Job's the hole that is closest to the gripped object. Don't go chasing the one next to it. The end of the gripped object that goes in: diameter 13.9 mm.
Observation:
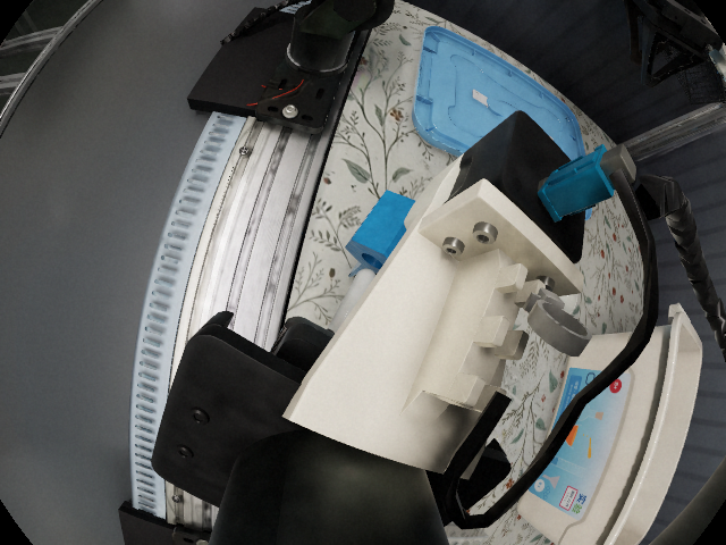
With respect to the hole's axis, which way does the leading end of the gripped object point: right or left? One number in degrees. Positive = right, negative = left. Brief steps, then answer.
Leading end at [370, 270]
30 mm back along its center line: [349, 310]
If it were straight, that would be at [345, 309]
The difference has a component of 4.5 px right
At about 1.63 px/mm, that's 4.5 / 1.63 = 2.8 mm
Its back end leans asin(2.8 / 30) = 5° that way, so its leading end points left
Answer: -5

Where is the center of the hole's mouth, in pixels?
[372, 261]

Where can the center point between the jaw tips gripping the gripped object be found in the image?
[333, 346]

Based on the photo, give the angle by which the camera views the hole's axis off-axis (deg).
72°

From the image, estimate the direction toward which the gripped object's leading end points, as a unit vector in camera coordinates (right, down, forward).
[0.43, -0.82, 0.36]

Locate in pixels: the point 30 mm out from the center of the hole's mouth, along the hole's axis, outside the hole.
[347, 300]

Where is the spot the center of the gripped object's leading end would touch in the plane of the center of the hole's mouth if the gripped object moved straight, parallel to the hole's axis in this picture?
[374, 263]
